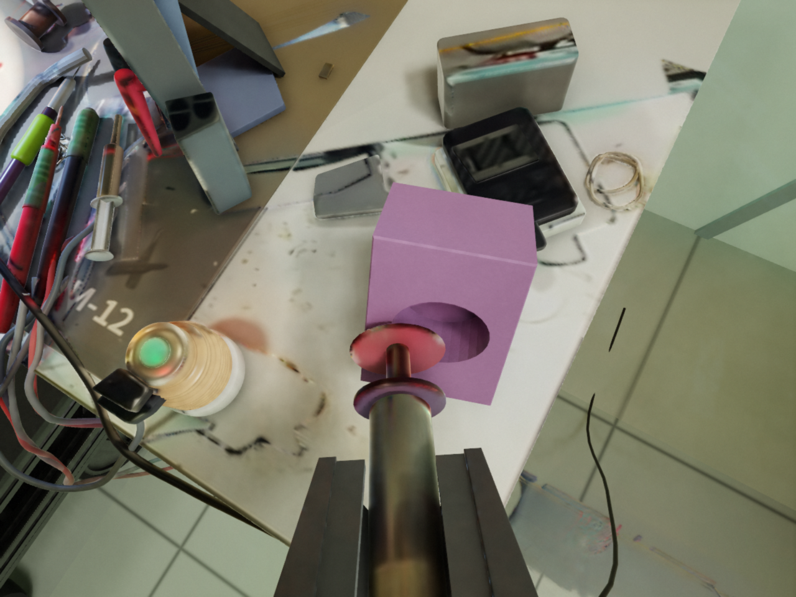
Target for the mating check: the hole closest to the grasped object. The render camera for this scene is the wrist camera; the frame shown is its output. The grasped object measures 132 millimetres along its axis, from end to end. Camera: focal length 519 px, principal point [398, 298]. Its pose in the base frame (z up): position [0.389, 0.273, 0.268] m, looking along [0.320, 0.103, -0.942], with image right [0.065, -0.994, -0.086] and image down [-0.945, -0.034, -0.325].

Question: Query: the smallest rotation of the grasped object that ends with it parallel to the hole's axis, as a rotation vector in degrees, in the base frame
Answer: [-6, 4, -9]
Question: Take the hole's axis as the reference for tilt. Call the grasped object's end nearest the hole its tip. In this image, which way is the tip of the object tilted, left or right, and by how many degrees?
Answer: Left, 11.5 degrees
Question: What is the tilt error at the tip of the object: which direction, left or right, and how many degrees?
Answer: Left, 11.5°
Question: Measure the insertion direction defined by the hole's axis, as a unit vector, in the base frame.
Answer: [0.83, -0.06, -0.55]
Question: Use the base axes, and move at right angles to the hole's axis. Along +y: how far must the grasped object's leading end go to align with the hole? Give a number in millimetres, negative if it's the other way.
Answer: -14.7
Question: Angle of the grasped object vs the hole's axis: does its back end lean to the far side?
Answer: yes
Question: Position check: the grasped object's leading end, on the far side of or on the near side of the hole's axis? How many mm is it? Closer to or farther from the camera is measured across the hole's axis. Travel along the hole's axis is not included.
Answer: far side, 7.2 mm
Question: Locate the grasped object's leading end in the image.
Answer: [397, 346]
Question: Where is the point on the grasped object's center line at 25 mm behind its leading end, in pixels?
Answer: [399, 403]
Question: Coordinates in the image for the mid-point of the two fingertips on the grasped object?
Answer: [402, 494]
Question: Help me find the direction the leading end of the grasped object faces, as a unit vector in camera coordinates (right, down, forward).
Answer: [-0.03, -0.67, 0.74]
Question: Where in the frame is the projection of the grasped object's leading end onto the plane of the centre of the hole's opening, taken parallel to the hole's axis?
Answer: [398, 340]
